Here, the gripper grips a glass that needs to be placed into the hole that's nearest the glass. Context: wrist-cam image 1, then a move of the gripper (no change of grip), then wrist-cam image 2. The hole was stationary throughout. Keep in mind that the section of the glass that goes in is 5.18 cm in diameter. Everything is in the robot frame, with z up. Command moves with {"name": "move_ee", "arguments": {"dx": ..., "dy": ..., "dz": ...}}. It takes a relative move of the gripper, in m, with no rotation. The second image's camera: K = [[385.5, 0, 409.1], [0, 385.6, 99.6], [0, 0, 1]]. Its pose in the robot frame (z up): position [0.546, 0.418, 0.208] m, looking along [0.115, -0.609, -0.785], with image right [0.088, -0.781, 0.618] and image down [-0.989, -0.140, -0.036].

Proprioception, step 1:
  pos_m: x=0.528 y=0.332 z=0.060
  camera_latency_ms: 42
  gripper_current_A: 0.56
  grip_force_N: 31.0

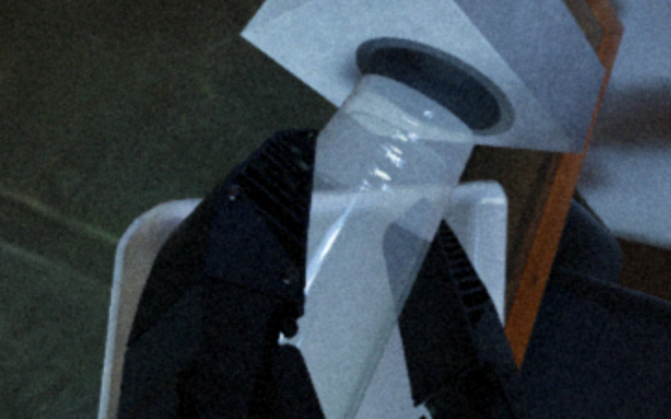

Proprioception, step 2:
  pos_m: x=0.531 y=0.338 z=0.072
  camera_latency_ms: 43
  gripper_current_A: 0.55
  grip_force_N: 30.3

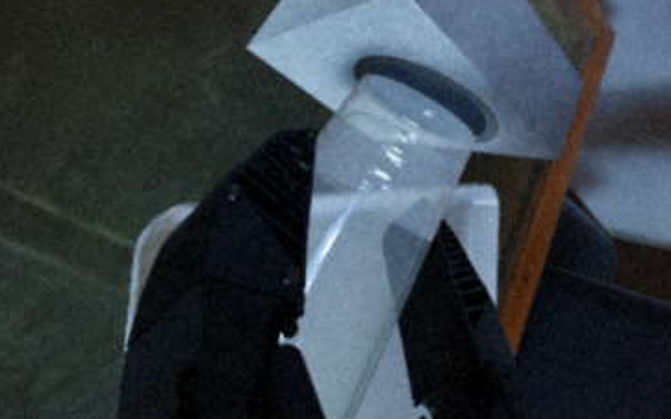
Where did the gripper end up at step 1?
x=0.528 y=0.332 z=0.060

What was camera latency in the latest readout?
43 ms
